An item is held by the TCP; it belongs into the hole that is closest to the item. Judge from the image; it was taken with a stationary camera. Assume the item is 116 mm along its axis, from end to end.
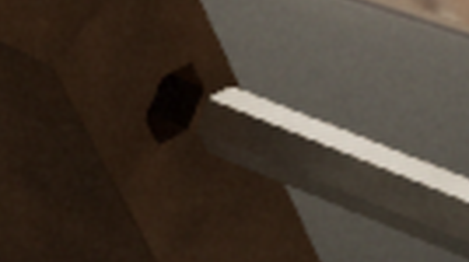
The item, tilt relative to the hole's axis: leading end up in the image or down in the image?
down
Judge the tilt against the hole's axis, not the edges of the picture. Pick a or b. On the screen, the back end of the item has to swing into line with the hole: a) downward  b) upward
a
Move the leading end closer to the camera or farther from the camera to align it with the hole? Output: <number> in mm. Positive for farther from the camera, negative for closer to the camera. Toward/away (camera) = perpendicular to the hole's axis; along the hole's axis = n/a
0
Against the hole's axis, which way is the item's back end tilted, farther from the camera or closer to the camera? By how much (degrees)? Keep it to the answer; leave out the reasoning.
closer, 5°
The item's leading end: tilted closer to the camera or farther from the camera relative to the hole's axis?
farther
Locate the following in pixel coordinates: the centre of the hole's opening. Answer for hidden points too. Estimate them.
(175, 103)
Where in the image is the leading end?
(220, 119)
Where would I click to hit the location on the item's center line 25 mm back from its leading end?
(407, 196)
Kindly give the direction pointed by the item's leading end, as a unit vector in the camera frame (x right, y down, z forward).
[-0.76, -0.32, 0.57]
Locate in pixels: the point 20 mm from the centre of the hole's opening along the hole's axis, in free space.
(324, 174)
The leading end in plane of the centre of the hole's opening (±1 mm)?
no
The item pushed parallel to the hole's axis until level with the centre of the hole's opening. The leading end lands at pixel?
(178, 99)
